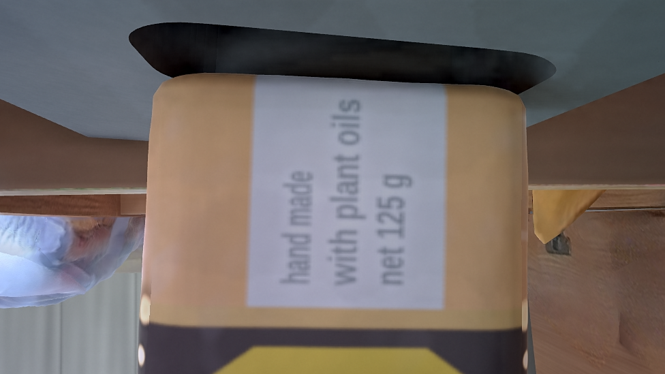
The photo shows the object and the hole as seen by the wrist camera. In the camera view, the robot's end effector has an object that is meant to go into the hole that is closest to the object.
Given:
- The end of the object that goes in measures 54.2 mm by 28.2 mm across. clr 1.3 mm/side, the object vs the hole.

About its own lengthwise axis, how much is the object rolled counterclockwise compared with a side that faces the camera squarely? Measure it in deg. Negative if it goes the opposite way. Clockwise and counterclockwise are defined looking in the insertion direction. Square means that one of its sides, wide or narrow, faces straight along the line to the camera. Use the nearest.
-3
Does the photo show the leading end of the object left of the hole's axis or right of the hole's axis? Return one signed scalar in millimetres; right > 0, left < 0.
-0.2
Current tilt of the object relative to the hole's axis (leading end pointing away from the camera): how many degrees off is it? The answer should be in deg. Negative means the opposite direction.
0
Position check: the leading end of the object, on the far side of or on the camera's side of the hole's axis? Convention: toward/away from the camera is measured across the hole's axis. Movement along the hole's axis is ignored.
far side
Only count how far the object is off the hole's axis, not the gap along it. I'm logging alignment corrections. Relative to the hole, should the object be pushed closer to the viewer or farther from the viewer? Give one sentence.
It should be pushed closer to the viewer.
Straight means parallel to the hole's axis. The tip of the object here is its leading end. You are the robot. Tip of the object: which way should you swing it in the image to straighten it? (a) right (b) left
a
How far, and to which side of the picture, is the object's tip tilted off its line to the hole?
2° to the left
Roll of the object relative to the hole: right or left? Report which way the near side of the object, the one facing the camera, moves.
left
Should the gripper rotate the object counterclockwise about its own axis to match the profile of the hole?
no
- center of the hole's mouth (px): [343, 72]
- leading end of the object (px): [341, 91]
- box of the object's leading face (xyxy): [153, 60, 531, 112]
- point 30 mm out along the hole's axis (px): [333, 281]
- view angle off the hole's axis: 74 degrees
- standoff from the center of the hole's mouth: 1.4 mm
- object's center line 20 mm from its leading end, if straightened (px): [334, 220]
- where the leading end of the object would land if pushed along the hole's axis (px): [341, 82]
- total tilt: 2 degrees
